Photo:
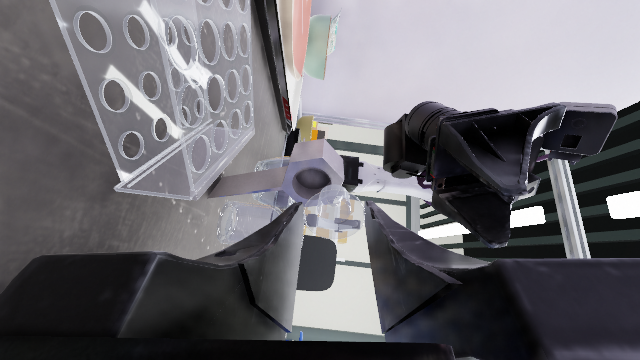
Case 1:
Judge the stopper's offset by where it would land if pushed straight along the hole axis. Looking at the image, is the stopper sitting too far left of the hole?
No

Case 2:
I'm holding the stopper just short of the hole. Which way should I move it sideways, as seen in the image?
Left.

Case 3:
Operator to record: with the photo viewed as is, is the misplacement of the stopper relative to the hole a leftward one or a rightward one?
Rightward

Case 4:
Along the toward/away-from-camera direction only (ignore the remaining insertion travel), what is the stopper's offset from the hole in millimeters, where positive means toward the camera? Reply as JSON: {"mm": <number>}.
{"mm": -5}

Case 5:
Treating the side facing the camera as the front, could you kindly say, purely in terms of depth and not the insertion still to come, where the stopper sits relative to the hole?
Behind it

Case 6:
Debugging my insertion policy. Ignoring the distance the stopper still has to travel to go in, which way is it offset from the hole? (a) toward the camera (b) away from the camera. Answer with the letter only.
b
